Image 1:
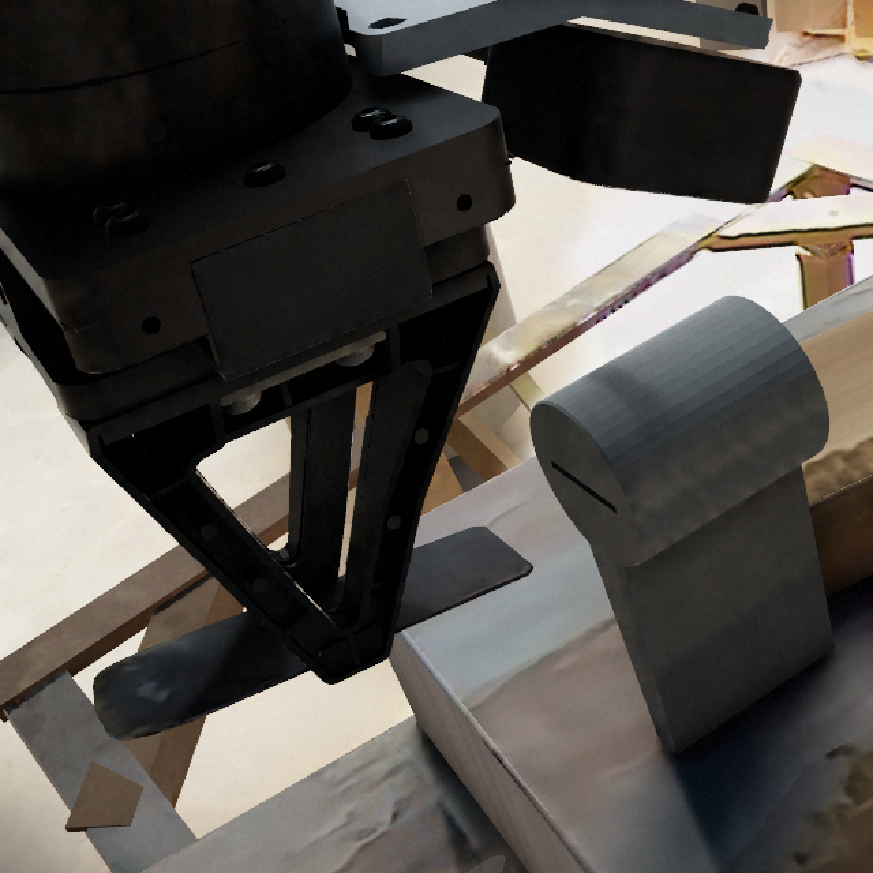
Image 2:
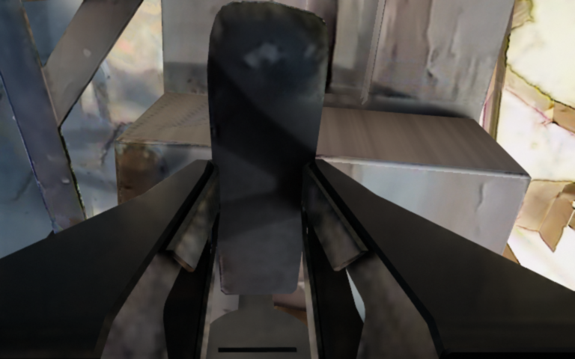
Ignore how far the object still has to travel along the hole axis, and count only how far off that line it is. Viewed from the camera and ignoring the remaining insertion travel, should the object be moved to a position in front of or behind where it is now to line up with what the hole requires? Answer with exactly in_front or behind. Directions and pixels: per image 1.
in_front

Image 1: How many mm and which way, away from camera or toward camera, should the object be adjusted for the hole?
2.2 mm toward the camera.

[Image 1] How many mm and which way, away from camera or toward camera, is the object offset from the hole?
2.2 mm away from the camera.

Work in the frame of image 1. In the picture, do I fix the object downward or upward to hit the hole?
Fix it upward in the picture.

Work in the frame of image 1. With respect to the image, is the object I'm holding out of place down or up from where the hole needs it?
down

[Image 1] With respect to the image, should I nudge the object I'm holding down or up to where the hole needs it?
up

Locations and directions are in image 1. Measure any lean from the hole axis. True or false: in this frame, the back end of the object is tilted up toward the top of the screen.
True

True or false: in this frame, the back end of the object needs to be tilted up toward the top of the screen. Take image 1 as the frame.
False

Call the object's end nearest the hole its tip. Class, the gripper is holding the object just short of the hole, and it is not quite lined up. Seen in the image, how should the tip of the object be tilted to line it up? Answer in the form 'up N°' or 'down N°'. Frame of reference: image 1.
up 8°

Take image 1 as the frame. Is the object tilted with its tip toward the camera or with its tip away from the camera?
It's tilted 6° with its tip away from the camera.

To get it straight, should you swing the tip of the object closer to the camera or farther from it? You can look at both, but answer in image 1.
closer

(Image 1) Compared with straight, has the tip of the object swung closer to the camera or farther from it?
farther
